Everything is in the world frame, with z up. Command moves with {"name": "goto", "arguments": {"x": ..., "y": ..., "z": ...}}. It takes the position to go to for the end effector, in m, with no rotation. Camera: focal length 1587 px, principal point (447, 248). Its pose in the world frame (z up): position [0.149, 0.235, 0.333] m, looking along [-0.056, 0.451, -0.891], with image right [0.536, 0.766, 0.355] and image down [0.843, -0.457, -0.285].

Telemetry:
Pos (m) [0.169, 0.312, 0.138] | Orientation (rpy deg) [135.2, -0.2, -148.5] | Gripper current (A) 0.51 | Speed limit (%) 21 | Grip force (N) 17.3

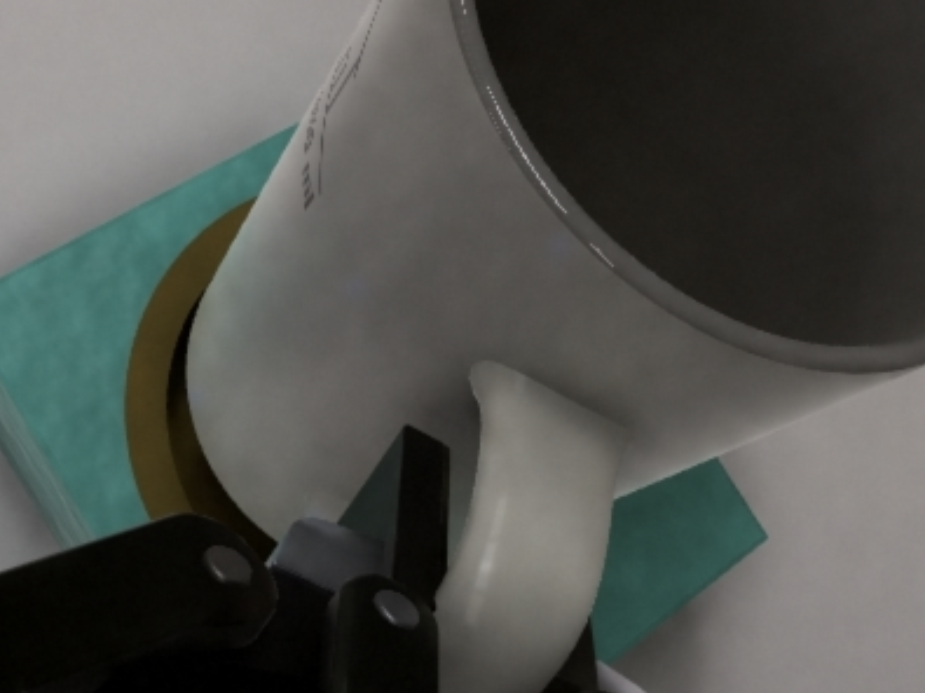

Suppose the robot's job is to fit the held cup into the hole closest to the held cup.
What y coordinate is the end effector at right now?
0.312 m

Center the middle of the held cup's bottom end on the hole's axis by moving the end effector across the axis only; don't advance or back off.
{"name": "goto", "arguments": {"x": 0.172, "y": 0.313, "z": 0.138}}
